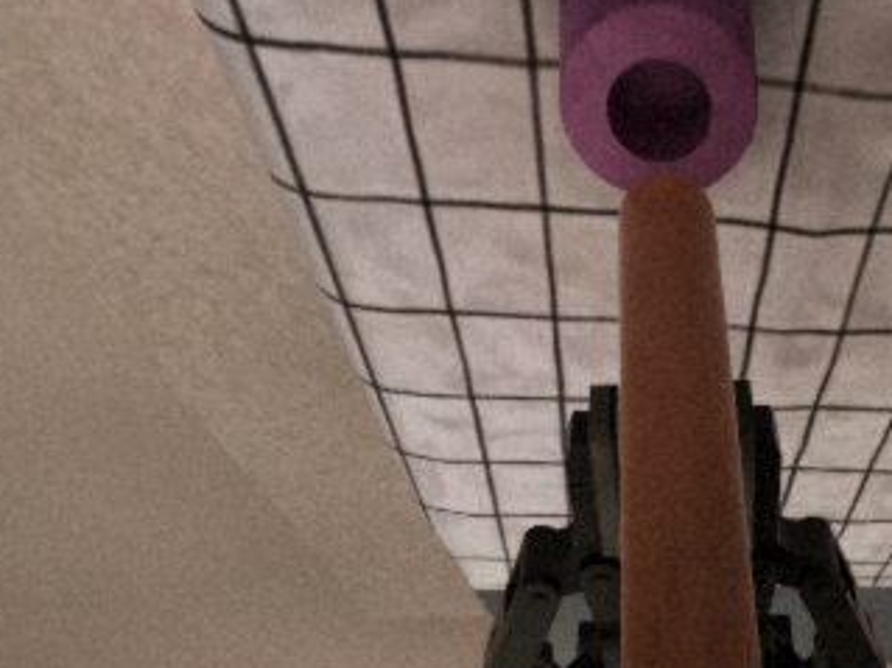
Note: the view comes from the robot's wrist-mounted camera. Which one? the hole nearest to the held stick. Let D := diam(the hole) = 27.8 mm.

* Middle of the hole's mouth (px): (659, 113)
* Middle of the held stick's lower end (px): (666, 221)
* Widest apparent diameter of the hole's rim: 107 px
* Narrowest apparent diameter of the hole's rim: 102 px
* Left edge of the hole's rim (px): (606, 113)
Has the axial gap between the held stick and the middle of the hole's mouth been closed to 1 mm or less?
No
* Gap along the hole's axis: 25.9 mm
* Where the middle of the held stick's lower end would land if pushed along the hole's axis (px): (663, 143)
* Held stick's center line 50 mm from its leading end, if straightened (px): (673, 384)
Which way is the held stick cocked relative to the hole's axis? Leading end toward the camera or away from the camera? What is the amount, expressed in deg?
Away, 15°
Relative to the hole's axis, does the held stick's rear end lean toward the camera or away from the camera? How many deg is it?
Toward, 15°
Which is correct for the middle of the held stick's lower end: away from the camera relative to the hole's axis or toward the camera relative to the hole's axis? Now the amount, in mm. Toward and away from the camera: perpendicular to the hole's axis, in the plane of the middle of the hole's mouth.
Away, 8.6 mm
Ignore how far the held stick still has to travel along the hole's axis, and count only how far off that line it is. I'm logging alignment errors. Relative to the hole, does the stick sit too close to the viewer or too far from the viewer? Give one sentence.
It sits too far from the viewer.
